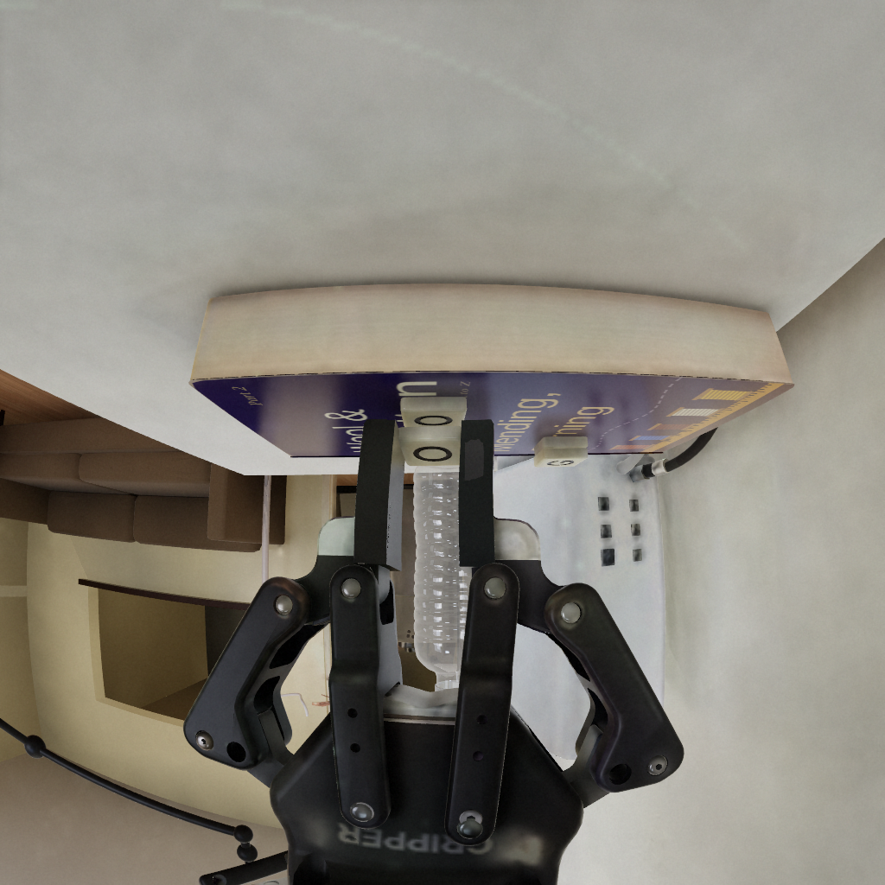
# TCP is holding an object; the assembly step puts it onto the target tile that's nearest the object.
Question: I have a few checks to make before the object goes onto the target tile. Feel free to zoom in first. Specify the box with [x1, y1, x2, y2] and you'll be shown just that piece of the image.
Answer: [370, 360, 500, 490]
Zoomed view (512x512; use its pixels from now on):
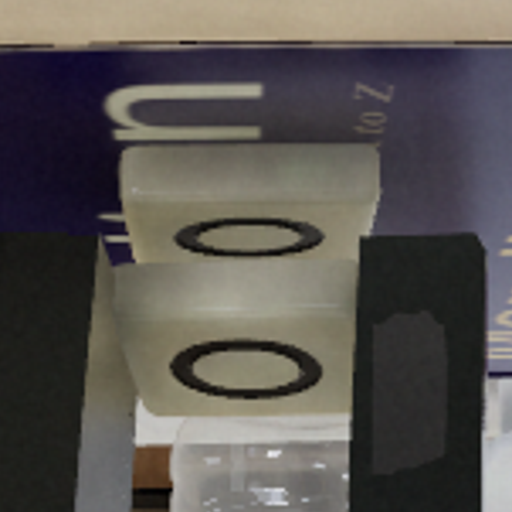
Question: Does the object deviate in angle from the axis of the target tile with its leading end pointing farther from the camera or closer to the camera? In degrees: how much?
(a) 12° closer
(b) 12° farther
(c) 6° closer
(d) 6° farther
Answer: b
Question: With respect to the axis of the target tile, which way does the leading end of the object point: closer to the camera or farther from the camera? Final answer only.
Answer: Farther
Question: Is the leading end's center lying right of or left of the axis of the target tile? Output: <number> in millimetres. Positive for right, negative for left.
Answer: -0.1
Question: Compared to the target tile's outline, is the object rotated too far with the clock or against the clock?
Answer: against
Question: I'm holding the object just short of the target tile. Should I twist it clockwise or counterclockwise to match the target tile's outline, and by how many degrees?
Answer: Clockwise, 8 degrees.
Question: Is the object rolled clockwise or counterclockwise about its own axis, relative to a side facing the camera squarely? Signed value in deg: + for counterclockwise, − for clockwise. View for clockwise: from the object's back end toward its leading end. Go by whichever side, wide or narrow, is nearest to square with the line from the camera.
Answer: 8
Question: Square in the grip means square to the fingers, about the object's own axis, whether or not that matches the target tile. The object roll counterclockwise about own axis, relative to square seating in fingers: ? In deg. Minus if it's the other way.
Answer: 2
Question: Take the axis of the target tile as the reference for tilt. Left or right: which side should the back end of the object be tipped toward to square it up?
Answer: Right
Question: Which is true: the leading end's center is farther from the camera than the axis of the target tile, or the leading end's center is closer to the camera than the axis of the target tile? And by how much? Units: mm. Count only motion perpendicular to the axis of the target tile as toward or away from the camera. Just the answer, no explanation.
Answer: 0.2 mm closer
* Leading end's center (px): (249, 318)
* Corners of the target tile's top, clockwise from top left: (117, 200), (383, 198), (365, 270), (132, 272)
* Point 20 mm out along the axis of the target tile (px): (253, 494)
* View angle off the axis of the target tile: 73°
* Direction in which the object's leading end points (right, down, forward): [0.03, -0.90, 0.44]
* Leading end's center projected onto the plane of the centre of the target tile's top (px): (248, 237)
